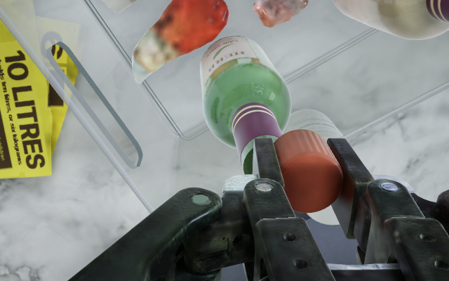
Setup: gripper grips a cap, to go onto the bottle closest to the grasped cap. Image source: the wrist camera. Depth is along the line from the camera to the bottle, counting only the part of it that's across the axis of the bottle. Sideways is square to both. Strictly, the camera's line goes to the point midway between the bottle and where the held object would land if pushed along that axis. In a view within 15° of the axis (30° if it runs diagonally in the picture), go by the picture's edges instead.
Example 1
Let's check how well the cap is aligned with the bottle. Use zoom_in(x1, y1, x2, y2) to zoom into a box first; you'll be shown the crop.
zoom_in(250, 40, 430, 220)
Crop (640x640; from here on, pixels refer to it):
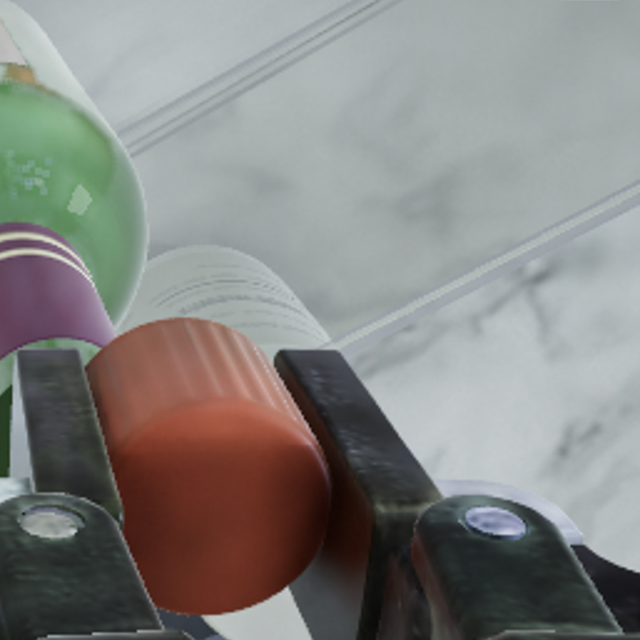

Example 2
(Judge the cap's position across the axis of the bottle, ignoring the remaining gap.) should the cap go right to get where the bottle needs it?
no

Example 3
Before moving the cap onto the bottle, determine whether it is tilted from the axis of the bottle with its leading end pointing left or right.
right

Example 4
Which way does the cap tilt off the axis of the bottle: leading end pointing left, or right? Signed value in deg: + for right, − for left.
3

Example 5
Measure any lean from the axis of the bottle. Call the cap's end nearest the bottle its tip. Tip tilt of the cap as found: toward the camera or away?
As found, the tip is tilted 2° away from the camera.

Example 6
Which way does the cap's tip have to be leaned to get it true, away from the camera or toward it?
Toward

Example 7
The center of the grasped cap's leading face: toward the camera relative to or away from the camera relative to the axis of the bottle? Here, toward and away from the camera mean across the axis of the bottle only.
toward

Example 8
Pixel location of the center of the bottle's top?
[65, 447]

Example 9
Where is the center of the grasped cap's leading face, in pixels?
[174, 419]

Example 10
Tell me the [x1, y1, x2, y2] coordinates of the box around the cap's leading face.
[64, 316, 284, 516]

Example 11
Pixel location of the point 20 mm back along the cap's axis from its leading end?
[209, 507]

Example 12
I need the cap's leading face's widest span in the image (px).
222 px

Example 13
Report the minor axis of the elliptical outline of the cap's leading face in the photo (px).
197 px

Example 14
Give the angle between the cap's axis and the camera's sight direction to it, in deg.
27°

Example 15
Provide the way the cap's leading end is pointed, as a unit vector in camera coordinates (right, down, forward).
[-0.01, -0.39, 0.92]

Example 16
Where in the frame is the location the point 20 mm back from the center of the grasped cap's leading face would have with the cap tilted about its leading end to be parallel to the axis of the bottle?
[220, 508]

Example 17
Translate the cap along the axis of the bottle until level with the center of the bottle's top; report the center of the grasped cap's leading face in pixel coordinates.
[158, 388]
